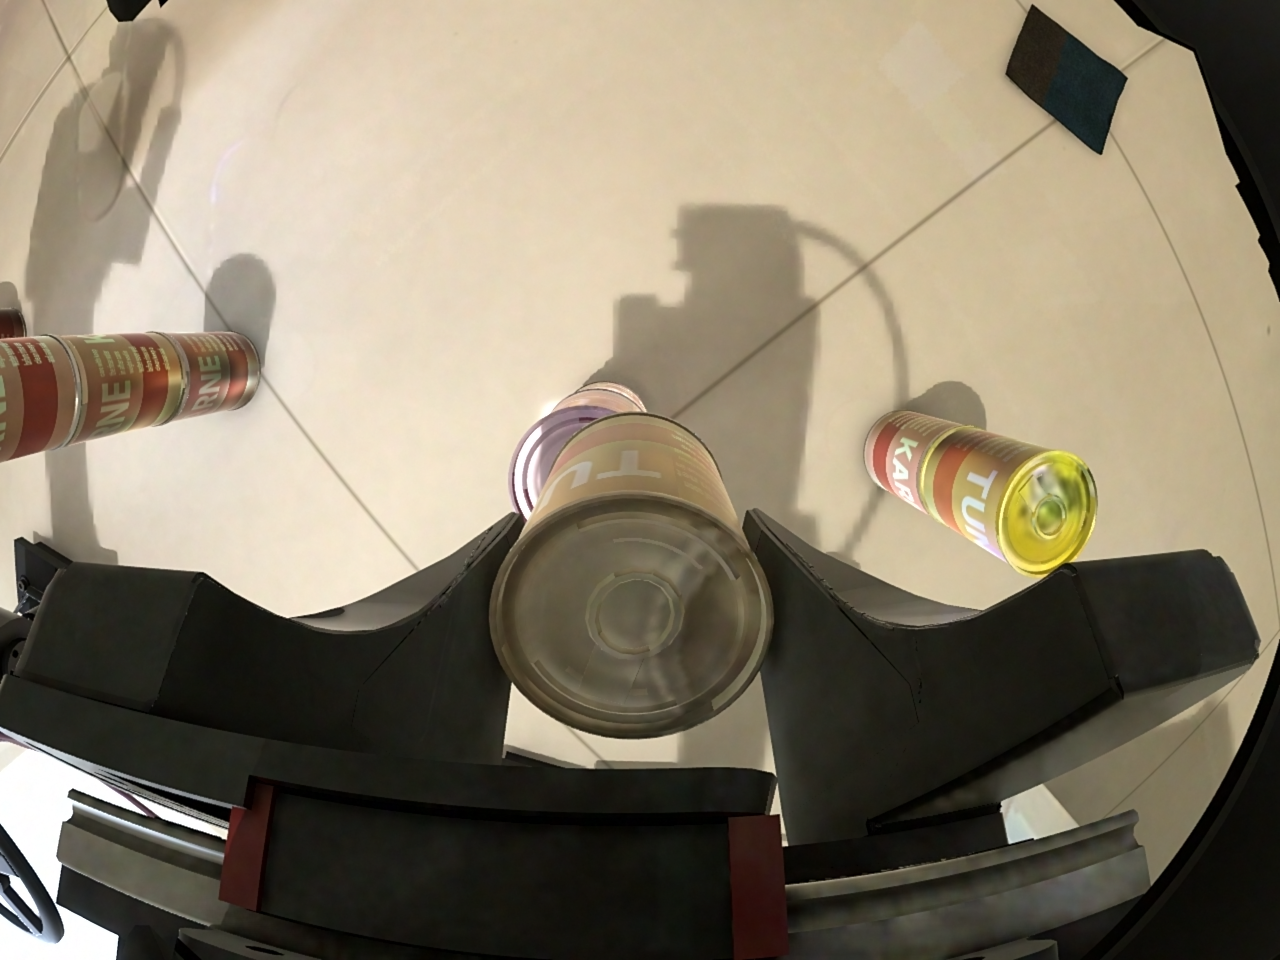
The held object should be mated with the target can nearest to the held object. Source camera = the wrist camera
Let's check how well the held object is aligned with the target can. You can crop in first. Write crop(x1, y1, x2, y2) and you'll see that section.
crop(510, 200, 990, 680)
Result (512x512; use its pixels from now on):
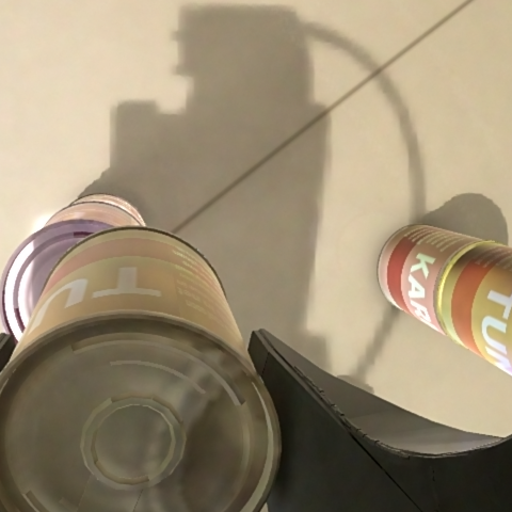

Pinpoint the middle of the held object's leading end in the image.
(133, 318)

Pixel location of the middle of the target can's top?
(80, 303)

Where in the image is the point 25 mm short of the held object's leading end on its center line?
(132, 350)

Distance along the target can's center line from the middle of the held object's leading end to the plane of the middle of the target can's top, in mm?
Hard to tell when looking along the axis: probably 12 to 34 mm. A look from the side would settle it.

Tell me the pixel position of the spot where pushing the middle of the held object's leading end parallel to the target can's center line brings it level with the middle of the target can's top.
(132, 300)

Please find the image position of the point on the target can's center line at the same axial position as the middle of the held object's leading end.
(74, 321)

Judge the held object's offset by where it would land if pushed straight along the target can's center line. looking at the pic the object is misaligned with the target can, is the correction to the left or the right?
to the left

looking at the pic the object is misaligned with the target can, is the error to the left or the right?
to the right

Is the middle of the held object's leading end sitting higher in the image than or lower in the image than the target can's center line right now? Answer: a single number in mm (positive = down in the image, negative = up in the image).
-0.8

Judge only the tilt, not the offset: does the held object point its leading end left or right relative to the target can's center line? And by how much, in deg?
1 degree right

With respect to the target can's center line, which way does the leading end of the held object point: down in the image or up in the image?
up

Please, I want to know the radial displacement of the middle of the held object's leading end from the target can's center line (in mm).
16.5
